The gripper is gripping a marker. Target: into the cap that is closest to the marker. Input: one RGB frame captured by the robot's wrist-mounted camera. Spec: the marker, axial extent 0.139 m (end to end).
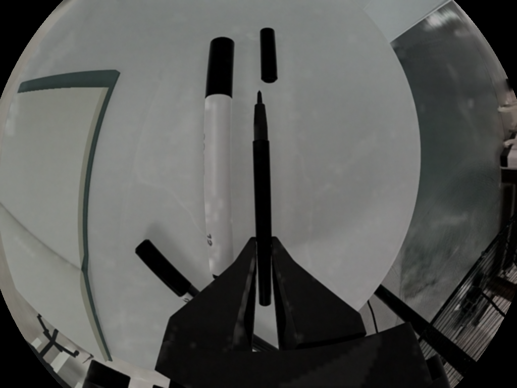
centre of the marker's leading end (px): (259, 90)
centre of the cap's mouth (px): (269, 80)
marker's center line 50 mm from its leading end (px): (262, 173)
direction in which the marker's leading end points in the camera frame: [-0.03, -0.99, -0.12]
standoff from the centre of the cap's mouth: 6.9 mm
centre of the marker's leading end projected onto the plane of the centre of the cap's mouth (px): (259, 80)
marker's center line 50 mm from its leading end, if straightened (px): (260, 173)

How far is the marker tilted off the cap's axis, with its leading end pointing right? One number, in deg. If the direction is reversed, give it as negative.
-1
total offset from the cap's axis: 6.2 mm
